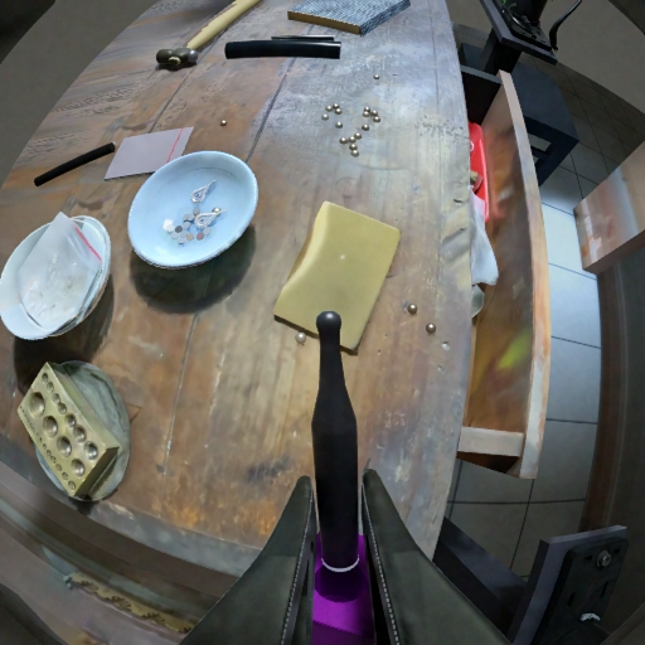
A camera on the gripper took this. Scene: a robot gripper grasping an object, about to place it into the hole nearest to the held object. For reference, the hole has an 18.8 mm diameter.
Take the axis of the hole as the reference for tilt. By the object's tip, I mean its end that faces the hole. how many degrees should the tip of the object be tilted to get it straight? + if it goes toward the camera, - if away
-5°
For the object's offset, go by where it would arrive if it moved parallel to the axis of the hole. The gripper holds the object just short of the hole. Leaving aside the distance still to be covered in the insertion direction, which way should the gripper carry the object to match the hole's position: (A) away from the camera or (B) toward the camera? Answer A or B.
B
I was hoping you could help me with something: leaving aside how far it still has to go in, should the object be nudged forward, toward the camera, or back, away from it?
forward
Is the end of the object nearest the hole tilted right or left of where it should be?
right
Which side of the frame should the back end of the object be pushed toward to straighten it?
Right
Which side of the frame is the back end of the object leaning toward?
Left
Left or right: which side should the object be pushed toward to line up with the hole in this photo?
right
